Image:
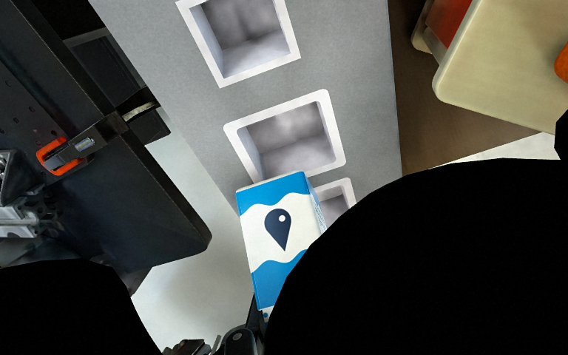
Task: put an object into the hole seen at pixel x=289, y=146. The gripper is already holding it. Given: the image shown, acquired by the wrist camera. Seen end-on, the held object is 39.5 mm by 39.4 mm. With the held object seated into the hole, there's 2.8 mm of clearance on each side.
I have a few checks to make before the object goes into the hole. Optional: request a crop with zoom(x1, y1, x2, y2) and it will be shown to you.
zoom(140, 40, 440, 340)
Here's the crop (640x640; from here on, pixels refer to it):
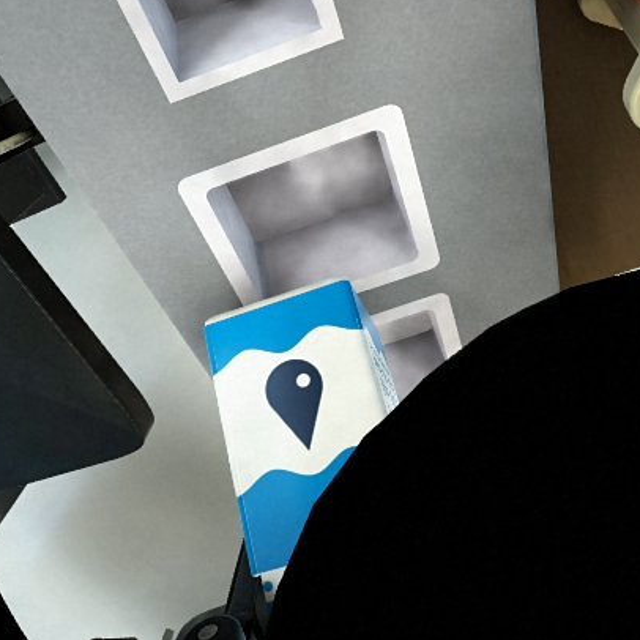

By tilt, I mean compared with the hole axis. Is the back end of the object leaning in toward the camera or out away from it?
away

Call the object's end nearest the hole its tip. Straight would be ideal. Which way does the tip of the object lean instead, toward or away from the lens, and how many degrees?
Toward the lens, 19°

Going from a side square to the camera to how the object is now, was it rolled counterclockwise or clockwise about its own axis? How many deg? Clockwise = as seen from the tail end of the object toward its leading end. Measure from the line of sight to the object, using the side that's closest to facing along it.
11° counterclockwise

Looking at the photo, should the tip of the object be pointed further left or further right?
It should be pointed further right.

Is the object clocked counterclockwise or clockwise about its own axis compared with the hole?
Counterclockwise

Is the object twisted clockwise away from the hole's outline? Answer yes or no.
No

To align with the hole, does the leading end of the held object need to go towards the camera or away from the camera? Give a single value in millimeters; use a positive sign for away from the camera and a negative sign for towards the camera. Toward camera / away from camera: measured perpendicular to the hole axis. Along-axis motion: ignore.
-25.0

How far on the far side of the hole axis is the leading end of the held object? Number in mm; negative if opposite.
25.0

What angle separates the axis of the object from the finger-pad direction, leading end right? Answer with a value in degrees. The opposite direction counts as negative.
1
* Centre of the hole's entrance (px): (319,227)
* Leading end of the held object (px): (293,320)
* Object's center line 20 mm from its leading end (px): (309,387)
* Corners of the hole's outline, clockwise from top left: (202,191), (383,126), (420,258), (266,310)
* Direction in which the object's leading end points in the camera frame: [-0.23, -0.87, 0.44]
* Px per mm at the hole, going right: 3.9
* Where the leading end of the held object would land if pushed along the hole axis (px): (289,303)
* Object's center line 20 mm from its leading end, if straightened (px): (304,376)
